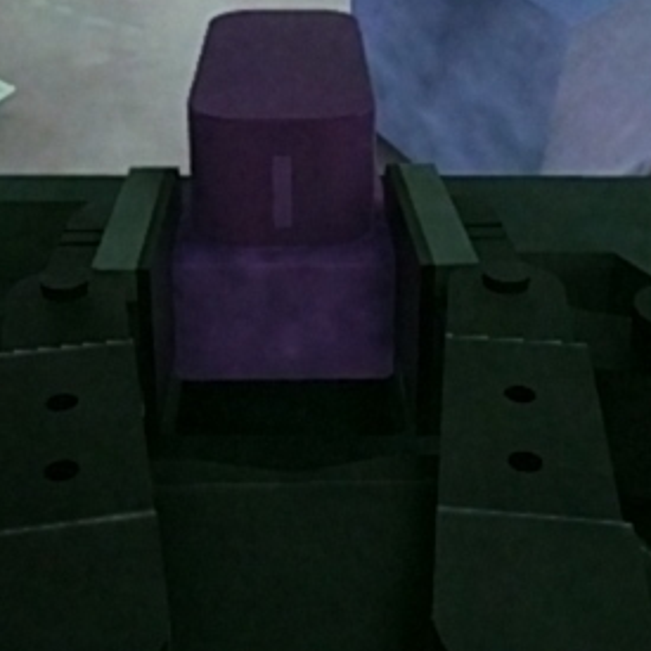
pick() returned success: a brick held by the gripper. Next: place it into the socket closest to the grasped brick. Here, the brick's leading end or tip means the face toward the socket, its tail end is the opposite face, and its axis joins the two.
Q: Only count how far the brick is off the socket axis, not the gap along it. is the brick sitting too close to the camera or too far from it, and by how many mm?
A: too far from the camera, 2 mm
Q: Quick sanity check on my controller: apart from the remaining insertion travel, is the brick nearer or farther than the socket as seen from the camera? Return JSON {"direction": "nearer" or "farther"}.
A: {"direction": "farther"}
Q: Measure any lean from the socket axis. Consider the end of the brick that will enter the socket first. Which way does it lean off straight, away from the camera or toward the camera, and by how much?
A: Toward the camera, 3.6°
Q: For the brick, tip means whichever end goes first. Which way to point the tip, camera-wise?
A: Away from the camera.
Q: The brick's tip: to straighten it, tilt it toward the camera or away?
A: Away, by 3.6°.
